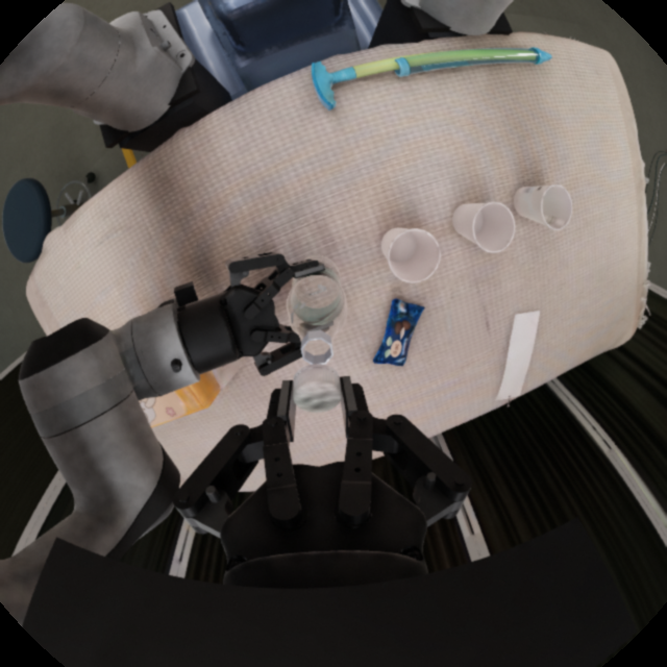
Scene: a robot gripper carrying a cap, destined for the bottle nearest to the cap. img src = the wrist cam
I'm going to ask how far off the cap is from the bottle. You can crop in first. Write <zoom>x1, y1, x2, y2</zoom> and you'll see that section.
<zoom>280, 300, 390, 410</zoom>
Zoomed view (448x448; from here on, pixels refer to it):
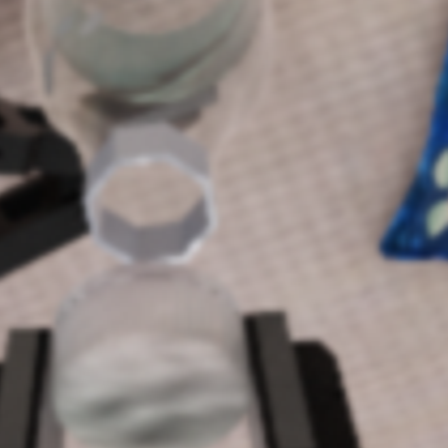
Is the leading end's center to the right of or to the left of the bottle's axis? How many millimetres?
left, 0.4 mm
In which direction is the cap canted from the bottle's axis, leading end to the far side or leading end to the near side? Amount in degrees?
near side, 12.0°
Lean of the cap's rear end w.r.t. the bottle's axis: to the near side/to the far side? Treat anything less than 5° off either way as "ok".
far side
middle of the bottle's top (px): (150, 212)
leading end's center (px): (148, 327)
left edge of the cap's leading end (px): (54, 328)
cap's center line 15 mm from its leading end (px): (151, 397)
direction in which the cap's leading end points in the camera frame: [-0.07, -0.63, 0.77]
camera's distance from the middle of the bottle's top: 23.2 cm
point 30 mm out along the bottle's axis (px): (150, 301)
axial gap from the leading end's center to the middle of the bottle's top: 36.7 mm
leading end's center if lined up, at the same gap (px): (150, 324)
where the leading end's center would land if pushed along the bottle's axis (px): (148, 214)
